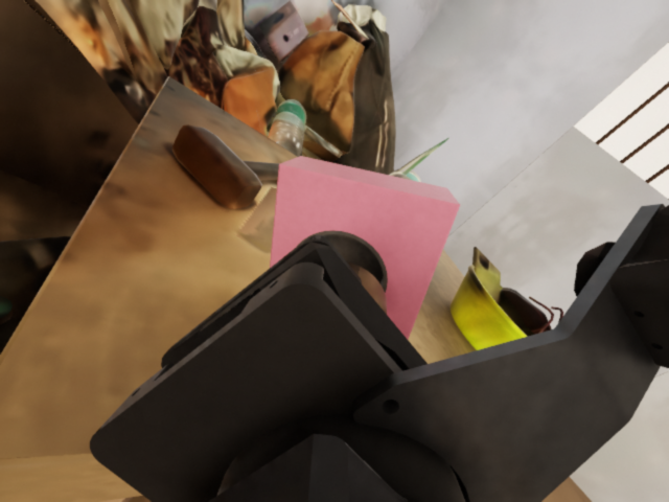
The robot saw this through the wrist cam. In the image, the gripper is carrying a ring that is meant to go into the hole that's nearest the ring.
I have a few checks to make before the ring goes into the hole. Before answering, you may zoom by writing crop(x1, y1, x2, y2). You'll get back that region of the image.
crop(300, 180, 470, 350)
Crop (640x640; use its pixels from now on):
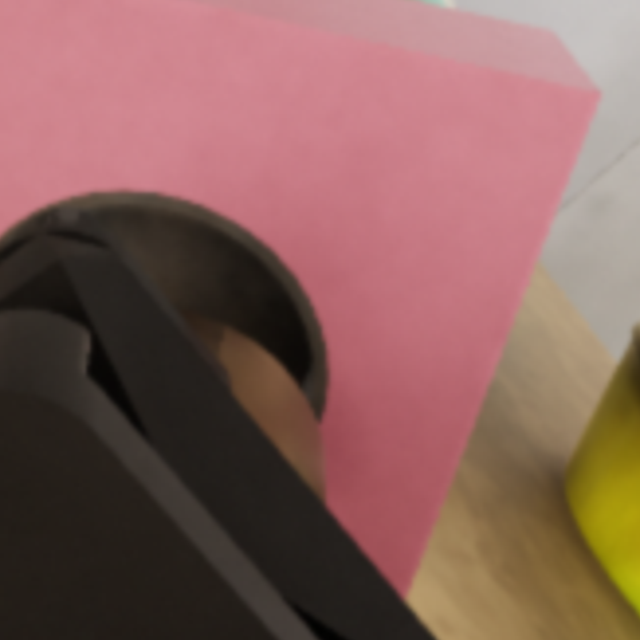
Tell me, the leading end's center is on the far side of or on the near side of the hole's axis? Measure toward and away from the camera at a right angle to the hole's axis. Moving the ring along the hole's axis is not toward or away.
far side
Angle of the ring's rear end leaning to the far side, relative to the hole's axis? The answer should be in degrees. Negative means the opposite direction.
-1
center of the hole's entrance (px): [135, 369]
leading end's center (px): [148, 460]
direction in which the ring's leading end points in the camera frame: [0.17, -0.40, 0.90]
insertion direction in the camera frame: [0.19, -0.41, 0.89]
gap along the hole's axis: 10.8 mm
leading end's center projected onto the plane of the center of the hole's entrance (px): [159, 424]
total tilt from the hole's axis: 1°
